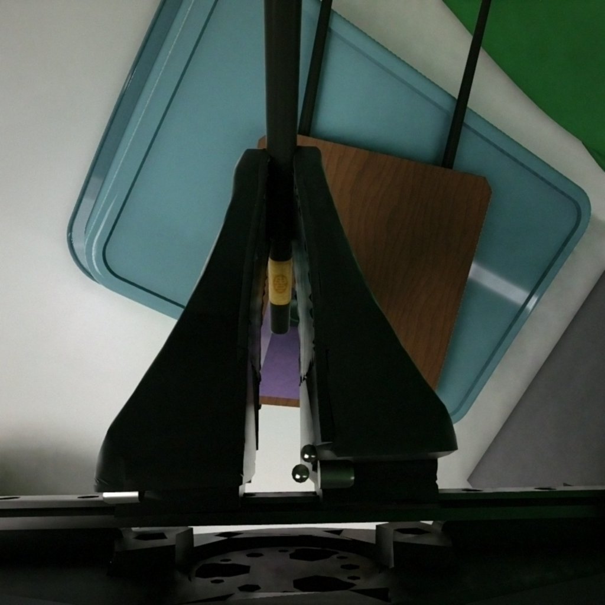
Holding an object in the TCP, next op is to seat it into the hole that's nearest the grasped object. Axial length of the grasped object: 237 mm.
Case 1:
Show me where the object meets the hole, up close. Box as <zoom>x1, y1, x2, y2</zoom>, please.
<zoom>210, 260, 340, 390</zoom>
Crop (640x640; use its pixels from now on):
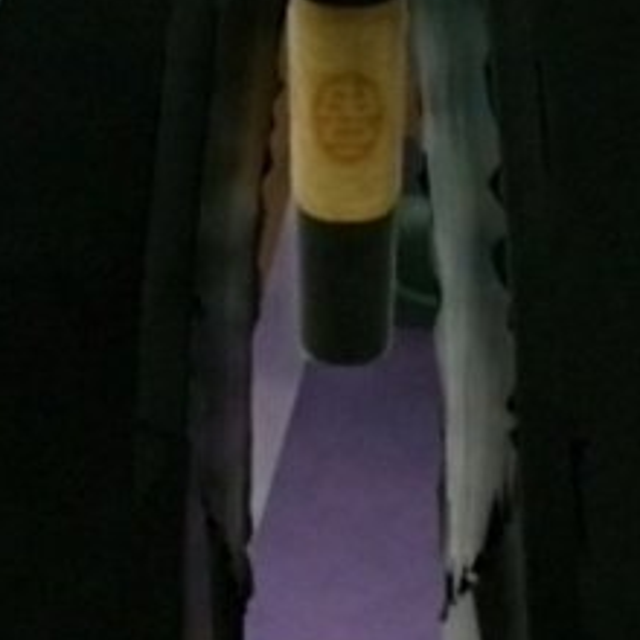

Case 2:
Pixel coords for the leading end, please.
(345, 333)

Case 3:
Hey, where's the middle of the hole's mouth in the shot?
(446, 252)

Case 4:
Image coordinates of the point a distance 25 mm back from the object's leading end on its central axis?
(347, 100)

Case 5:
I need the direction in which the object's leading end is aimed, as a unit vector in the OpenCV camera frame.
[-0.05, 0.63, 0.78]

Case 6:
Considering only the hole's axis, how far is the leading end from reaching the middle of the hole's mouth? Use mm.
2.7 mm

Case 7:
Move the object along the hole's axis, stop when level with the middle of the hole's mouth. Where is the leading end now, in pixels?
(337, 359)

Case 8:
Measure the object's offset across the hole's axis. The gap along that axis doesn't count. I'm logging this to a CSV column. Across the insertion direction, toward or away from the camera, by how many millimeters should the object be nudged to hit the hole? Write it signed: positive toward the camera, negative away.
-15.2

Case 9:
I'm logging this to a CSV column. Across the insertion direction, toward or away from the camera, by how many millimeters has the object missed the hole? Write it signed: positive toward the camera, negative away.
15.2

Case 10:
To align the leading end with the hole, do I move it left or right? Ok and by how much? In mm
right, 5.3 mm

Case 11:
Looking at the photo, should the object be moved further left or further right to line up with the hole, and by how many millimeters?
Further right, 5.3 mm

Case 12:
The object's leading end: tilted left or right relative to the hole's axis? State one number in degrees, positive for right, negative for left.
9

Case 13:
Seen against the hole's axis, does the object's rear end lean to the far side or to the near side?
near side

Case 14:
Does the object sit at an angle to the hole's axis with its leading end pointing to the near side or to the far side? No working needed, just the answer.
far side
